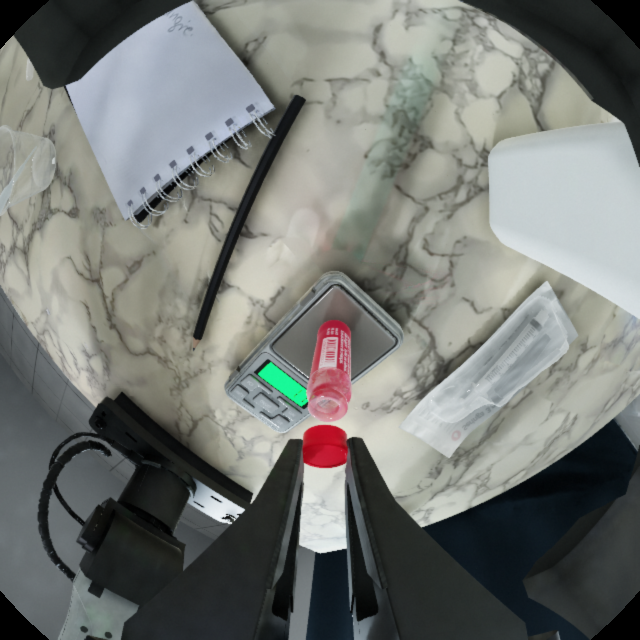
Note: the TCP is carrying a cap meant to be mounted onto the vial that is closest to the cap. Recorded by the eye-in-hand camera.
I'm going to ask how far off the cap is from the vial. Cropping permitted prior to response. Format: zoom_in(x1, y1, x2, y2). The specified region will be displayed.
zoom_in(260, 370, 360, 470)
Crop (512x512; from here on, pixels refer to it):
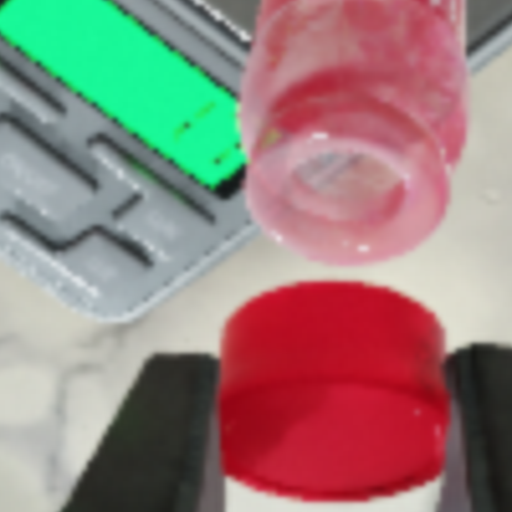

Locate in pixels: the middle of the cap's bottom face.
(333, 340)

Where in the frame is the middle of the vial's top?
(345, 200)

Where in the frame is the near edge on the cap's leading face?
(341, 276)

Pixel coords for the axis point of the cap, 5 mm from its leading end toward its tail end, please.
(332, 399)

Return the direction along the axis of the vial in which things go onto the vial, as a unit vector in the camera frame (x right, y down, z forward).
[0.09, -0.44, 0.90]

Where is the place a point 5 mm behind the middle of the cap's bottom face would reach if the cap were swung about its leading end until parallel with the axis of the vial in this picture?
(328, 393)

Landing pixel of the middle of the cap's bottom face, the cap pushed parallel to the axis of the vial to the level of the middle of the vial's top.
(344, 230)

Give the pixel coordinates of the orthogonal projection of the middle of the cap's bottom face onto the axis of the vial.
(335, 311)

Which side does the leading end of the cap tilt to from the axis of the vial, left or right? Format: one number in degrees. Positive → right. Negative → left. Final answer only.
-3.9

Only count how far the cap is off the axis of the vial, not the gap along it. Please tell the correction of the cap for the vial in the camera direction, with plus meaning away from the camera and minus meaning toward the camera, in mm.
-3.2 mm

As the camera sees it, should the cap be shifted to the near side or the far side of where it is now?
the near side

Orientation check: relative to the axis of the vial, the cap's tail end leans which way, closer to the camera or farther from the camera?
Farther

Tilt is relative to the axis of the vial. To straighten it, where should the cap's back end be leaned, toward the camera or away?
It should be leaned toward the camera.
